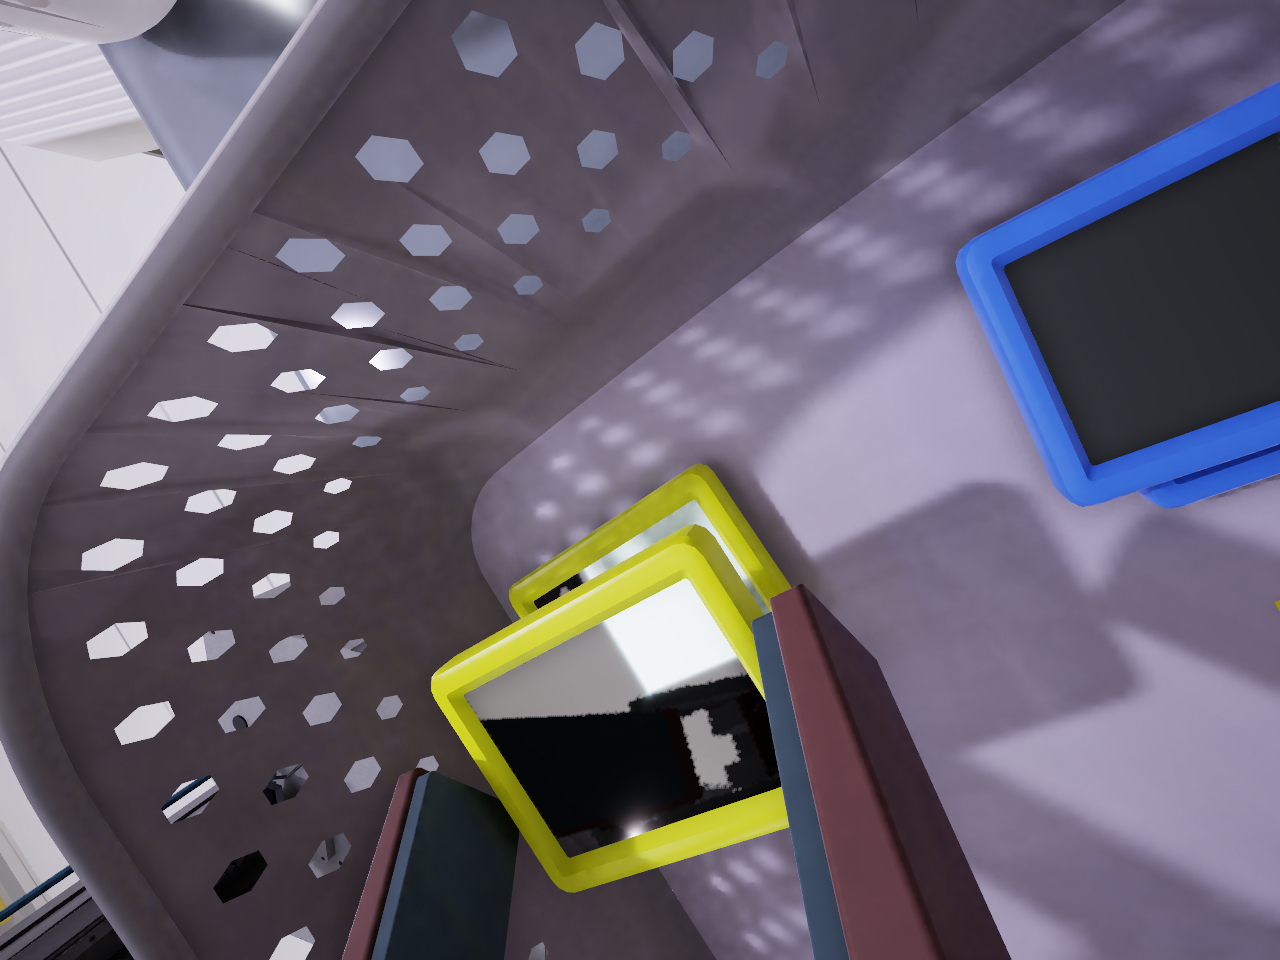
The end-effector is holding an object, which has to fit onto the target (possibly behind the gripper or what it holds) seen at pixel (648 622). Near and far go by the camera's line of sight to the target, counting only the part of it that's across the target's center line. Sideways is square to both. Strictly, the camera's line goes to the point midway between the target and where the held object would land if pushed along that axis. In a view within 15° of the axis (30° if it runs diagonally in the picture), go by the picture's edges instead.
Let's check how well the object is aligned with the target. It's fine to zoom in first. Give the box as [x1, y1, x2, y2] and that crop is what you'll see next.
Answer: [370, 270, 1060, 960]
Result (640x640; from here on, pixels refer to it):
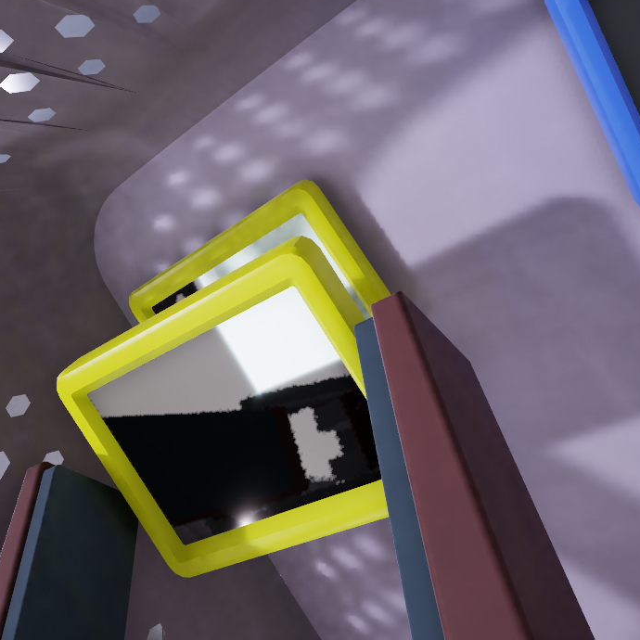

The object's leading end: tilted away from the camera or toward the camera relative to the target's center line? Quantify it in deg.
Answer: Toward, 0.2 degrees

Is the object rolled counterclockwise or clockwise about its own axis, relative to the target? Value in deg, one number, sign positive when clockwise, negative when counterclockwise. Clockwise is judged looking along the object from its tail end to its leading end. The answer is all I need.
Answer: 2.1

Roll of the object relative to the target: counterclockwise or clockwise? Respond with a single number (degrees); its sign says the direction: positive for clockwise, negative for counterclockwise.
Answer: 2.1

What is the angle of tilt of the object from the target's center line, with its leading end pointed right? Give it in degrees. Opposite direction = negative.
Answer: -0.4

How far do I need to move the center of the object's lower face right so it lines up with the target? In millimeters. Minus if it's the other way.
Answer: -6

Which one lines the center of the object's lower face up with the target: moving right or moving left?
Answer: Left
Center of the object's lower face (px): (245, 407)
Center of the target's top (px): (258, 326)
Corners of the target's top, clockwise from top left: (120, 300), (302, 180), (421, 357), (221, 450)
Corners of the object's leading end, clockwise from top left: (71, 361), (309, 226), (460, 465), (194, 552)
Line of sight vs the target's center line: 31.6 degrees
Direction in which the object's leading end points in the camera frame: [0.32, -0.22, 0.92]
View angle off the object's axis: 38.5 degrees
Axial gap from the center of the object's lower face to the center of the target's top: 28 mm
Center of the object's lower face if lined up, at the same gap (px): (206, 398)
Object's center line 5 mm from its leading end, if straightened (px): (234, 425)
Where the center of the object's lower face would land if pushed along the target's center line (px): (290, 333)
